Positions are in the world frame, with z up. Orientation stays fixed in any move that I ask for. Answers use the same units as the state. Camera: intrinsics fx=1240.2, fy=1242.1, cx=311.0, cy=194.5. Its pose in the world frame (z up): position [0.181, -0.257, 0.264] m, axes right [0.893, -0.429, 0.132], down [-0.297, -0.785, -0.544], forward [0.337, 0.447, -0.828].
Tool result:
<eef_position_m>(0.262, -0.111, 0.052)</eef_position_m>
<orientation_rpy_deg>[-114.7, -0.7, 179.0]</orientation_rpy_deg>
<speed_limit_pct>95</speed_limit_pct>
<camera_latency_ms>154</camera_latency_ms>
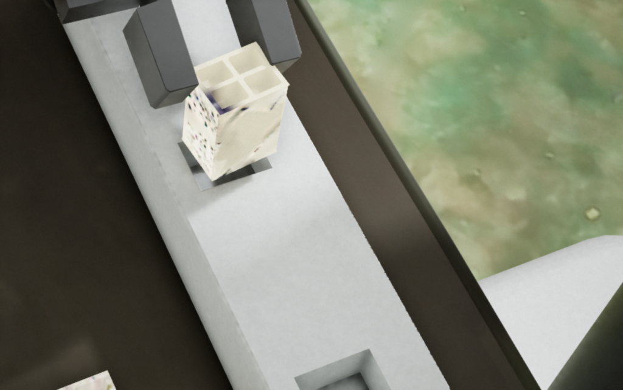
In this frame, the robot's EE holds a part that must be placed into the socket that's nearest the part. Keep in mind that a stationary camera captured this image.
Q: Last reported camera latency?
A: 154 ms

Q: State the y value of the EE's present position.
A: -0.111 m

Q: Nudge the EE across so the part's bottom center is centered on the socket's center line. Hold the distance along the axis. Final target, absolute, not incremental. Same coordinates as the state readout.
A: (0.262, -0.109, 0.052)
